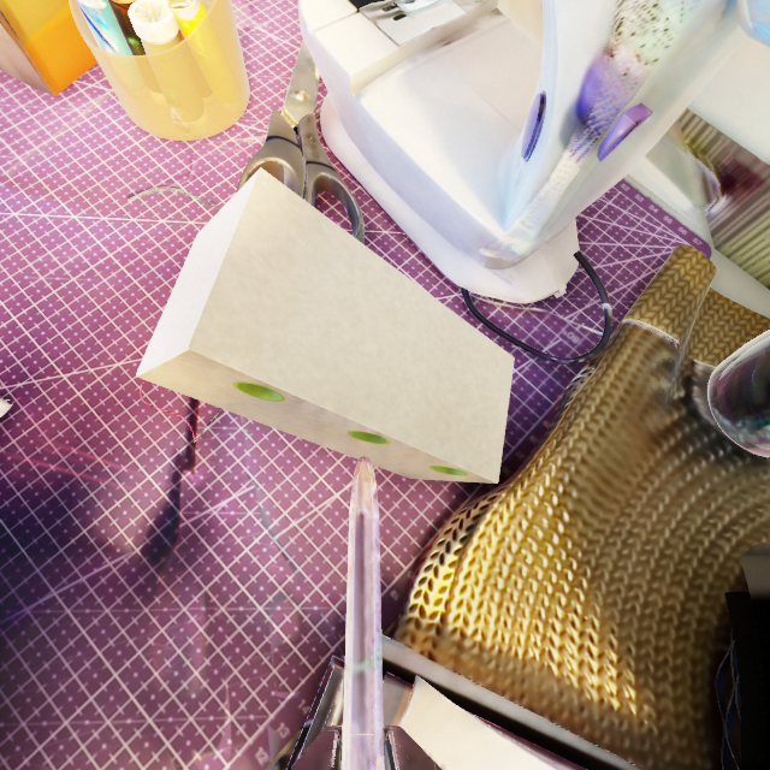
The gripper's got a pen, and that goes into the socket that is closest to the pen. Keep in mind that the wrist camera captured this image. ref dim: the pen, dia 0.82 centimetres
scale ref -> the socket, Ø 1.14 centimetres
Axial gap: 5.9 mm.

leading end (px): (364, 456)
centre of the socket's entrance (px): (368, 437)
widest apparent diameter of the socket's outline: 38 px
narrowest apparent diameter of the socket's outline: 8 px
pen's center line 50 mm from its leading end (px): (363, 646)
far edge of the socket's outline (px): (368, 441)
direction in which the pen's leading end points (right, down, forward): [-0.03, -0.76, 0.65]
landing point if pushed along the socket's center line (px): (368, 437)
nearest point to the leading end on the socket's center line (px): (364, 456)
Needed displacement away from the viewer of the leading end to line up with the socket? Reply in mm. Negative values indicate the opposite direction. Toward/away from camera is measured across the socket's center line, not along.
0.0
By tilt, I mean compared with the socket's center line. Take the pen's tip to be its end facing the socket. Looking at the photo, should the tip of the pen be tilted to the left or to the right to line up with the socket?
To the right.
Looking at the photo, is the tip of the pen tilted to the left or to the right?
To the left.
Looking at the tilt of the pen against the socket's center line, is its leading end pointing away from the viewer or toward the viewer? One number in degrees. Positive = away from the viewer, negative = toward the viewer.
21.9
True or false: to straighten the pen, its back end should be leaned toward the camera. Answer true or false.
false
